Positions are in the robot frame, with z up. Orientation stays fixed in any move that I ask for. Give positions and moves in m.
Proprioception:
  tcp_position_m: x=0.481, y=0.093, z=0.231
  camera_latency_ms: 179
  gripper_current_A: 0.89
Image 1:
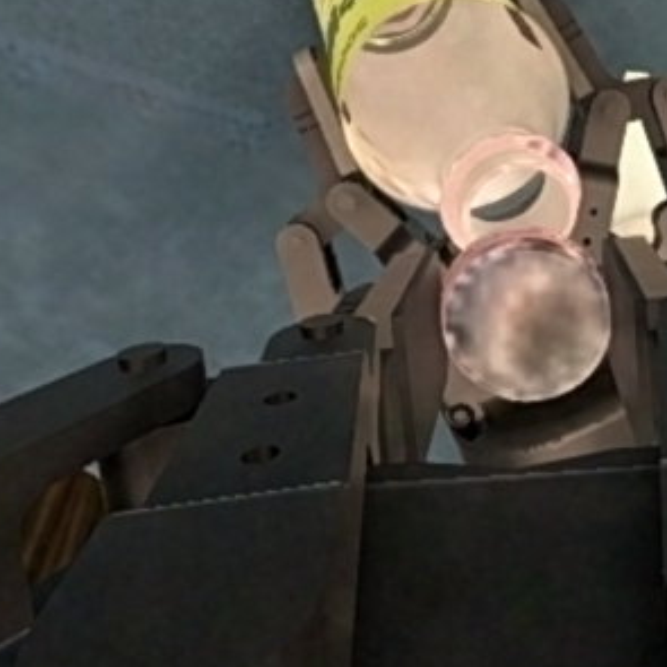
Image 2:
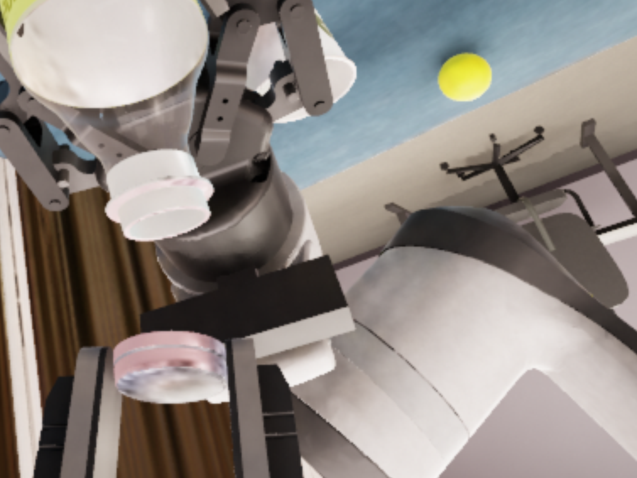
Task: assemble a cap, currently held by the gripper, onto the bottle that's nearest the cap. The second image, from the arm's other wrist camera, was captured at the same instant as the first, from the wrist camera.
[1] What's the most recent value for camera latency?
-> 179 ms
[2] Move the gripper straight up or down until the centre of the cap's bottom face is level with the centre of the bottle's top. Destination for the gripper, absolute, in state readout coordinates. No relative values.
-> x=0.481, y=0.093, z=0.198
